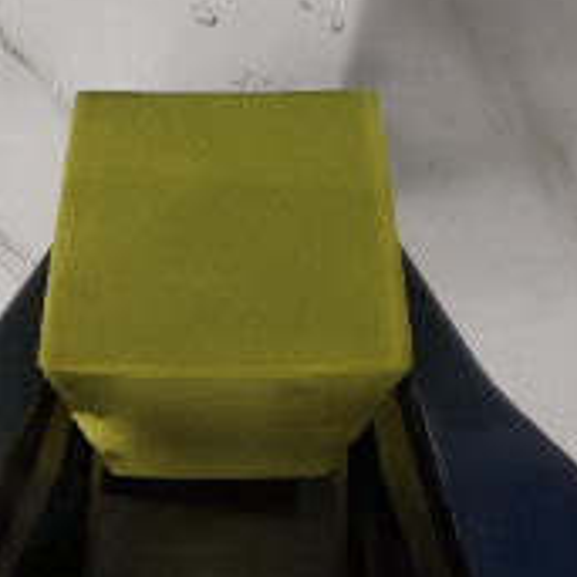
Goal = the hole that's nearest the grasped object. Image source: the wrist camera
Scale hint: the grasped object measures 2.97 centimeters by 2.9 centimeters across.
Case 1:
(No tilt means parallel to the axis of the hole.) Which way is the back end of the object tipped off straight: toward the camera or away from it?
The back end is tipped toward the camera.

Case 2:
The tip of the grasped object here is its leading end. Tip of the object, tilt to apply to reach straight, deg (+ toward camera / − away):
12°

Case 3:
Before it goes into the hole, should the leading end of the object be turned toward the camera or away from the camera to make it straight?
toward

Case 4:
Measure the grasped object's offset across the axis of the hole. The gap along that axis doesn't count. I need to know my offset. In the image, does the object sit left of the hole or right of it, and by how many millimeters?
Right of it, 3 mm

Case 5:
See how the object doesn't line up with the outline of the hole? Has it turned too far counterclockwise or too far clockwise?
counterclockwise

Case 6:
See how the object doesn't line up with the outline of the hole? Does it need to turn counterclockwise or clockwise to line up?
clockwise

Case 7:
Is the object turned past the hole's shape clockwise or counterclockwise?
counterclockwise
